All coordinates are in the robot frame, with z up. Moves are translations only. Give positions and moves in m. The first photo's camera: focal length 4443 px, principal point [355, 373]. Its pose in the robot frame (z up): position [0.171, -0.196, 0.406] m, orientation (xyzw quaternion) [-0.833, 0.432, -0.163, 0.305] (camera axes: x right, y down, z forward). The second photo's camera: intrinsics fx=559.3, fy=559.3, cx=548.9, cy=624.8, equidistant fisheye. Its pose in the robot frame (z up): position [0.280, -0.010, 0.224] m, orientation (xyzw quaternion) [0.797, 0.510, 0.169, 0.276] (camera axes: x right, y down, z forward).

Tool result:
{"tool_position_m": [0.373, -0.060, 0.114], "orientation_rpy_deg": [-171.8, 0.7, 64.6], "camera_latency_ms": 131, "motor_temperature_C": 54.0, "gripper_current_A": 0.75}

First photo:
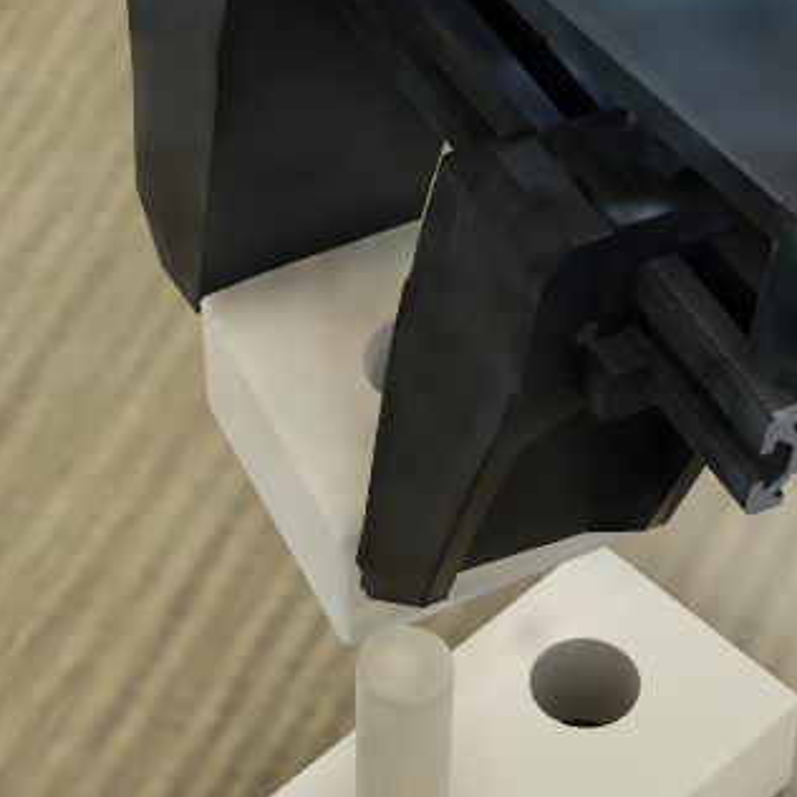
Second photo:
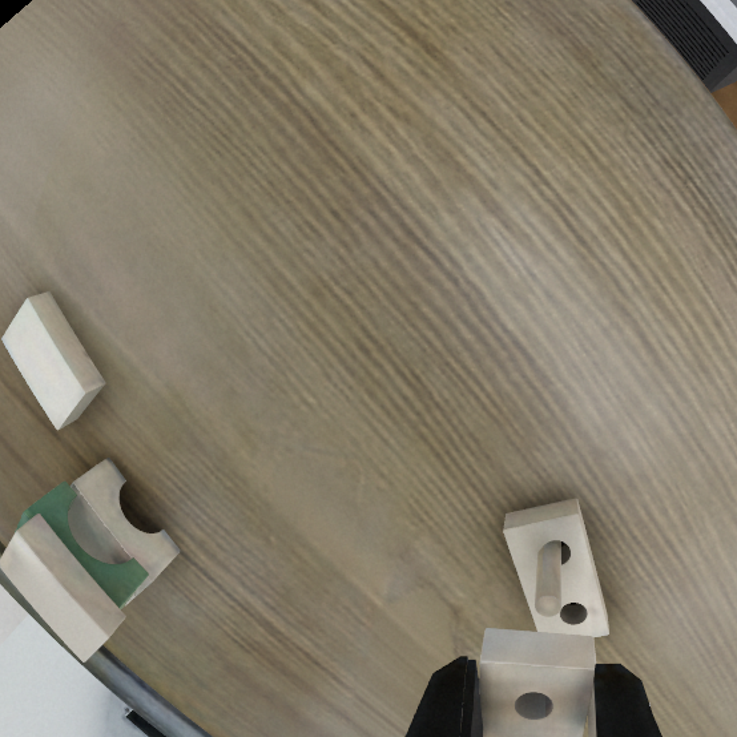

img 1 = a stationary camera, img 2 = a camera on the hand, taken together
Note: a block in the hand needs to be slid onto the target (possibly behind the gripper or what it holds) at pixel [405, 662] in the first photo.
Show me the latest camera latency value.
131 ms
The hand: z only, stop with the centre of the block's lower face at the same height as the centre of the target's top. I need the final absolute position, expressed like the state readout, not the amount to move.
[0.373, -0.060, 0.082]
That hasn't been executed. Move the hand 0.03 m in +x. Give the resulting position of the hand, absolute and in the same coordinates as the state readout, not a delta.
[0.403, -0.060, 0.114]
